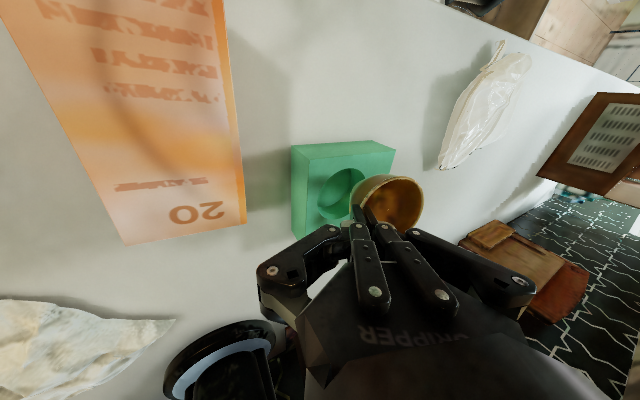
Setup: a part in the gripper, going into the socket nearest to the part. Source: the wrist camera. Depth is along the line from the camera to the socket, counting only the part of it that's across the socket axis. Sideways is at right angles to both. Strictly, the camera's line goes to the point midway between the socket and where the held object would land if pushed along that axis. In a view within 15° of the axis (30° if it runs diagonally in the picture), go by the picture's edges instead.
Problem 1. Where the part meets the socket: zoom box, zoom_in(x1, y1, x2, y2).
zoom_in(290, 100, 440, 250)
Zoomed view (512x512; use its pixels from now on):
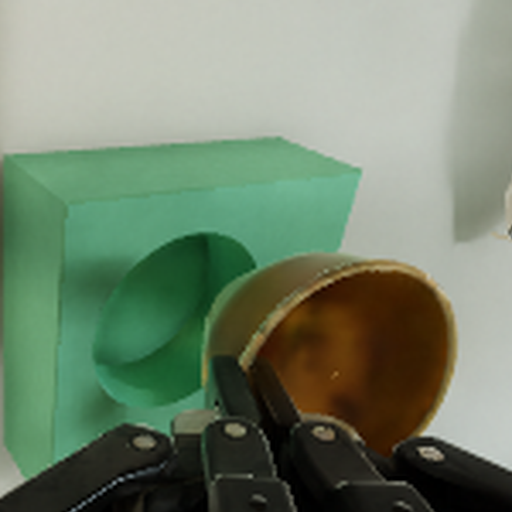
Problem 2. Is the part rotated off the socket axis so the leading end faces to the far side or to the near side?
far side
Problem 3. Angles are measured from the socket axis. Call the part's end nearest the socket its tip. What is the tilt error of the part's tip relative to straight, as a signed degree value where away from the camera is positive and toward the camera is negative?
+13.4°
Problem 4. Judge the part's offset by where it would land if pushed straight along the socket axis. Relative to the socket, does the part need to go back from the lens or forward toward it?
Forward toward the lens, 16.6 mm.
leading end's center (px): (251, 321)
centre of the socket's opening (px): (180, 326)
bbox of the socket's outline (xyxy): [93, 232, 259, 408]
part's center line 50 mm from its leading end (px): (348, 387)
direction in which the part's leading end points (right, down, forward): [-0.32, -0.39, 0.86]
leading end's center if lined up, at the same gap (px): (196, 339)
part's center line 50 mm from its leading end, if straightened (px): (365, 404)
